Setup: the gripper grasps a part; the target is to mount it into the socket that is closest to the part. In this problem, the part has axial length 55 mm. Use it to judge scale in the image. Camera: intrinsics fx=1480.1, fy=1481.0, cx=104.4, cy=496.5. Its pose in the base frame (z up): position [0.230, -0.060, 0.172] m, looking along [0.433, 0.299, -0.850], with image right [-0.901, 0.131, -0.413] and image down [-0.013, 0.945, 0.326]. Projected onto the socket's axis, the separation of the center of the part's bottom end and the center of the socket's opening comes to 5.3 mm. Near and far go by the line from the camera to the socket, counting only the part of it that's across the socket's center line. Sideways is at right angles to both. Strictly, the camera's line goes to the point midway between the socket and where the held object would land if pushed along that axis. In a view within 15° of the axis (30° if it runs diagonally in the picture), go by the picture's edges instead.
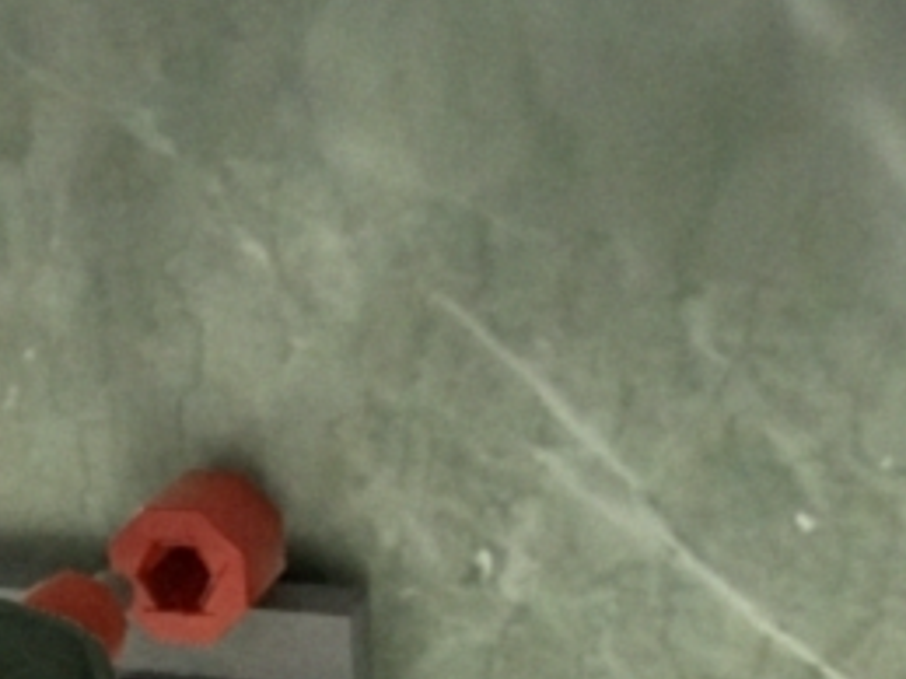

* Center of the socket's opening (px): [176, 577]
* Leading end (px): [120, 586]
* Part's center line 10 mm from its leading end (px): [88, 614]
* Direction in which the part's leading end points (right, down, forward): [0.39, -0.26, 0.88]
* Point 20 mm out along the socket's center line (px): [110, 644]
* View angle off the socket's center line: 31.7°
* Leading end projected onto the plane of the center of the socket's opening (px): [138, 570]
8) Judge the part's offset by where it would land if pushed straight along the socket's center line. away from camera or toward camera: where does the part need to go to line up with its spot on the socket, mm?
toward camera, 3.4 mm
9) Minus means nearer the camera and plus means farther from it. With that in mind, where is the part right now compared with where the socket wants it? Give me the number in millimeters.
+3.4 mm
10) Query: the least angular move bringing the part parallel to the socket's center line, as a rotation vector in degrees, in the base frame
[-4, 2, 0]
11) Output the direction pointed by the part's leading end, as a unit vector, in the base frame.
[0.04, 0.07, -1.00]
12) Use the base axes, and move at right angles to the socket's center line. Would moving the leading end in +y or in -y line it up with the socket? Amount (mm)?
+y, 0.7 mm
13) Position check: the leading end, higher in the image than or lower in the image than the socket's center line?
Higher
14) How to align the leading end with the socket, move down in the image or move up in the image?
Down
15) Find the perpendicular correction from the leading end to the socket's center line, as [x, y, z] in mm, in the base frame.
[-5.1, 0.7, 0.0]
